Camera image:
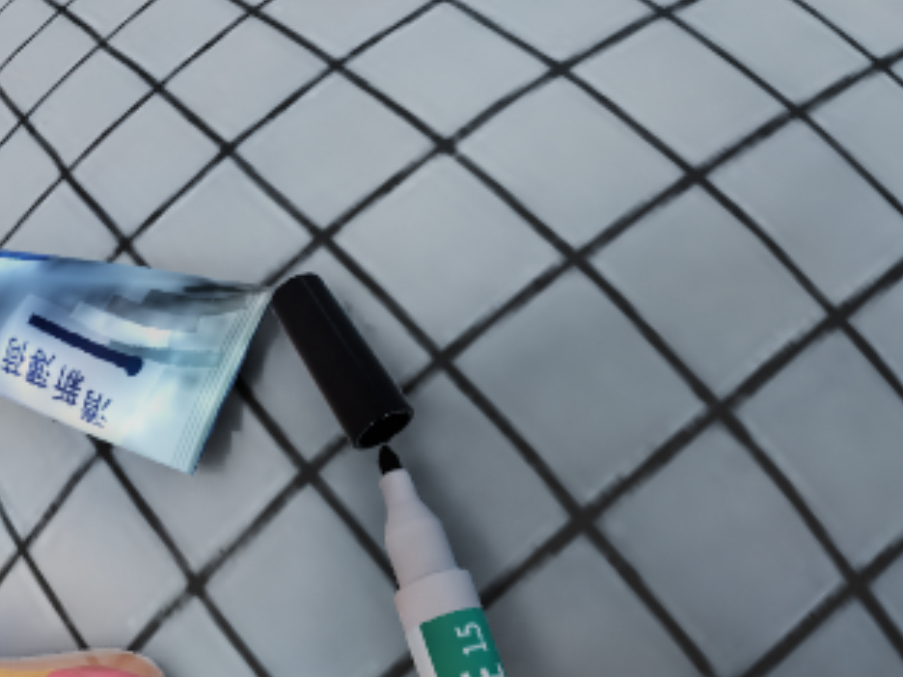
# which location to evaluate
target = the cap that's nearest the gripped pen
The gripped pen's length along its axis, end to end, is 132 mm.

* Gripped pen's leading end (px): (383, 447)
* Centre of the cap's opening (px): (384, 429)
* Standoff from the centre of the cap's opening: 4.0 mm
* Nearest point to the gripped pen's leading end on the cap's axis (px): (394, 444)
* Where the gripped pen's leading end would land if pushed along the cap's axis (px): (373, 432)
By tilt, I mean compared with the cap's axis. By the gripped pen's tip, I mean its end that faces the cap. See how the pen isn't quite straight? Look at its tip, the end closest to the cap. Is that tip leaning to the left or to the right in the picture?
Right
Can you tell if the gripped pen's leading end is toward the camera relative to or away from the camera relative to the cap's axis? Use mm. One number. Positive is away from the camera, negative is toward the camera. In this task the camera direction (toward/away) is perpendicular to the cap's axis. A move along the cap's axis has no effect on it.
-2.1
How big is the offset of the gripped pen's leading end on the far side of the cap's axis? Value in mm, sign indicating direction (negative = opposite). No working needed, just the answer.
-2.1
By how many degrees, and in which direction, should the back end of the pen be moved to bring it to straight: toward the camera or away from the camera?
9°, away from the camera
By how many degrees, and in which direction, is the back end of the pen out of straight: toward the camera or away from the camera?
9°, toward the camera
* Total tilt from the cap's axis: 15°
